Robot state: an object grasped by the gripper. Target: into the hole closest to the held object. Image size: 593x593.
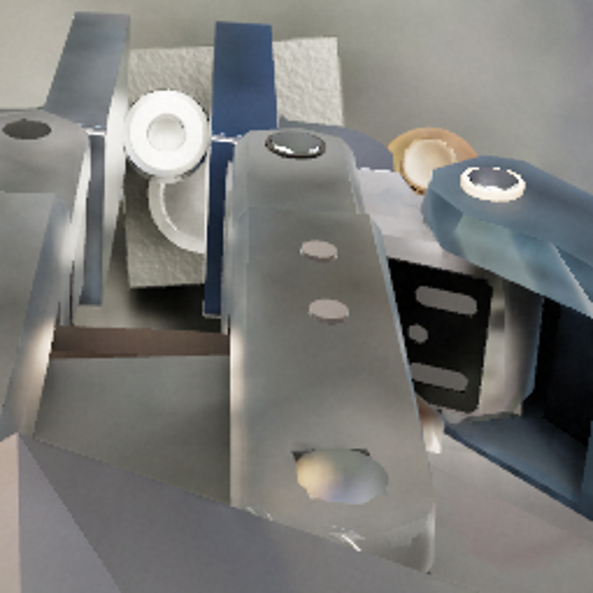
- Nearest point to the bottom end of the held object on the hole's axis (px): (203, 191)
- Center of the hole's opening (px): (206, 193)
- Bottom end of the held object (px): (166, 140)
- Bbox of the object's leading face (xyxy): [123, 97, 209, 183]
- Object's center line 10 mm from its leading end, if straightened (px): (160, 133)
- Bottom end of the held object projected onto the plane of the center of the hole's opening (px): (170, 145)

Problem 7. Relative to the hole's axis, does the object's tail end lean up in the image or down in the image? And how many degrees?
0 degrees

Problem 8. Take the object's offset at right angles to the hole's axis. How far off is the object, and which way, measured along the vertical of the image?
6.5 mm toward the top
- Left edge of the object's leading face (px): (122, 140)
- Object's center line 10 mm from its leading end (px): (166, 133)

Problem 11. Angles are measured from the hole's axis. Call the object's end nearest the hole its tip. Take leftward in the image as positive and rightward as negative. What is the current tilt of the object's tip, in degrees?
4°

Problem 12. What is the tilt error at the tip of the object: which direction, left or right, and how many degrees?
Left, 4°
